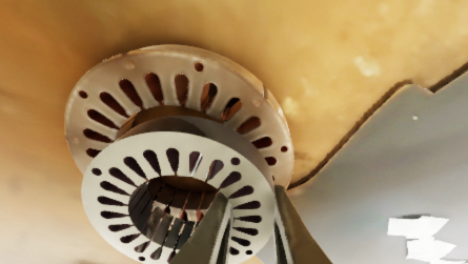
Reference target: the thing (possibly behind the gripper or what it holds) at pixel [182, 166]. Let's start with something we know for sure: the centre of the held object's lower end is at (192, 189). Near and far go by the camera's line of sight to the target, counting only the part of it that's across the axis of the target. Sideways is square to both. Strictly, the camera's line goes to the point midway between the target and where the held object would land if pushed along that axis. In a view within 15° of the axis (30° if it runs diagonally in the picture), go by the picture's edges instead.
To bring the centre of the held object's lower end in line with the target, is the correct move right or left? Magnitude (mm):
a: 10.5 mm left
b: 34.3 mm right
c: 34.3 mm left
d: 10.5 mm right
a
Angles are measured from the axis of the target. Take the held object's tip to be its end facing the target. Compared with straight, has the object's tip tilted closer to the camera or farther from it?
Farther from the camera.
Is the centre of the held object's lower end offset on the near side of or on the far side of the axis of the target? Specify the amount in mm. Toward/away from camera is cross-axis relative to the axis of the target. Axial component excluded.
far side, 0.8 mm
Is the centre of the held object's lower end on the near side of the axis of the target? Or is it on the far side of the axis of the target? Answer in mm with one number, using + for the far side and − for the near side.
0.8
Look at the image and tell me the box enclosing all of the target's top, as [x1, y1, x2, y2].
[63, 49, 293, 232]
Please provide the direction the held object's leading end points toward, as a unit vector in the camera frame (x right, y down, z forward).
[0.00, -0.42, 0.91]
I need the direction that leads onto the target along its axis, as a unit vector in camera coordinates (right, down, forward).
[0.03, -0.49, 0.87]
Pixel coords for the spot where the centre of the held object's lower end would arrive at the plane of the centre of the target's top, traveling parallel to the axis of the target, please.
(199, 173)
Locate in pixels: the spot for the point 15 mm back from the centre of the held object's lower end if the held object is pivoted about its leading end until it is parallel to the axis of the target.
(183, 214)
